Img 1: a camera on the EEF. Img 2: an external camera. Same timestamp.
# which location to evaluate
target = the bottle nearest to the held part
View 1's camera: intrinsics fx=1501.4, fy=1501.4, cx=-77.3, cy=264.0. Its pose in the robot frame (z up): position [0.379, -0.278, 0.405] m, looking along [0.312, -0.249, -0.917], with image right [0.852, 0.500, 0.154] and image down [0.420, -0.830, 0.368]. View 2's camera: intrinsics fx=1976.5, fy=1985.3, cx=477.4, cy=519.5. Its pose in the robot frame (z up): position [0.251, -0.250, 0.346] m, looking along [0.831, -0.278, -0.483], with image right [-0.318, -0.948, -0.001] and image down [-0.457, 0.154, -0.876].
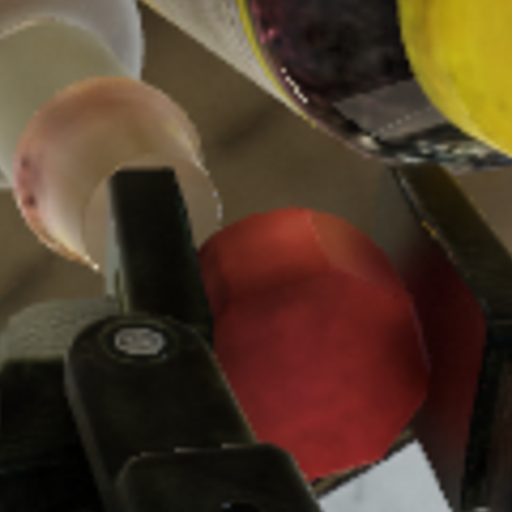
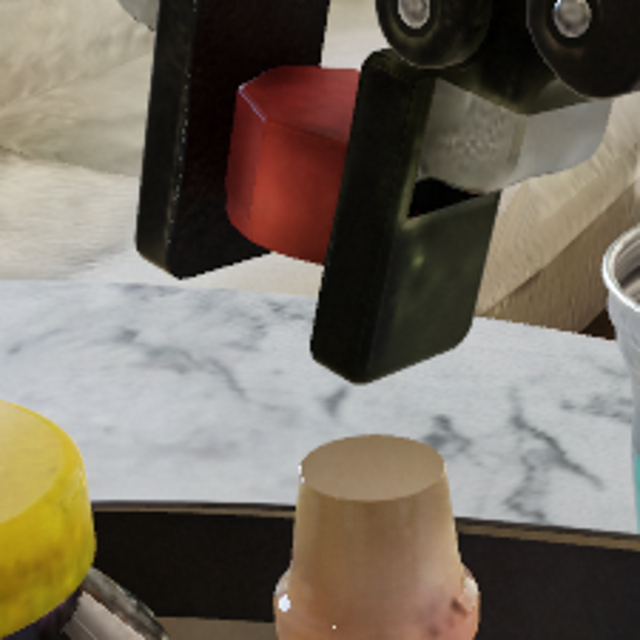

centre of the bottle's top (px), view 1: (151, 222)
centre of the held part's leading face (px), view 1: (280, 311)
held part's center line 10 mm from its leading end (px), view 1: (299, 358)
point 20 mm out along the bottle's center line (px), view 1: (203, 282)
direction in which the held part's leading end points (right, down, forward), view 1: [0.03, -0.45, 0.89]
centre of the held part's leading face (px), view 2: (330, 222)
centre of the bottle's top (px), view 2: (372, 466)
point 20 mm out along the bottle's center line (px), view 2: (367, 315)
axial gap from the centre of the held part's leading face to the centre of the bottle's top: 30.5 mm
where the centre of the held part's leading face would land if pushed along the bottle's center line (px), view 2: (339, 455)
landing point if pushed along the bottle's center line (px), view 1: (190, 216)

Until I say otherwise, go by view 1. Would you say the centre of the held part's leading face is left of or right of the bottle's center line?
right

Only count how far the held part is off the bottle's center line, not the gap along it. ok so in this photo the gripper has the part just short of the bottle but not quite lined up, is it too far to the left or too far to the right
too far to the right

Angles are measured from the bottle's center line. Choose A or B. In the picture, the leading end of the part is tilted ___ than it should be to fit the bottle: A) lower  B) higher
B

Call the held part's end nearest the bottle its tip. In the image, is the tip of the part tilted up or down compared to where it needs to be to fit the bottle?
up

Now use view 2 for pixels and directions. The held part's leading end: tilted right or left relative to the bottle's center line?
left

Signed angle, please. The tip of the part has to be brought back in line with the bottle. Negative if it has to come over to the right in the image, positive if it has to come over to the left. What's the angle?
-10.7°

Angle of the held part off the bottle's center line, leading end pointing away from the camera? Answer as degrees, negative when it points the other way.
4.0

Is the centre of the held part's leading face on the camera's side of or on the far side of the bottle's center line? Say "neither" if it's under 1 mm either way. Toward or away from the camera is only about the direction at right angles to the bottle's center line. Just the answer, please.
far side
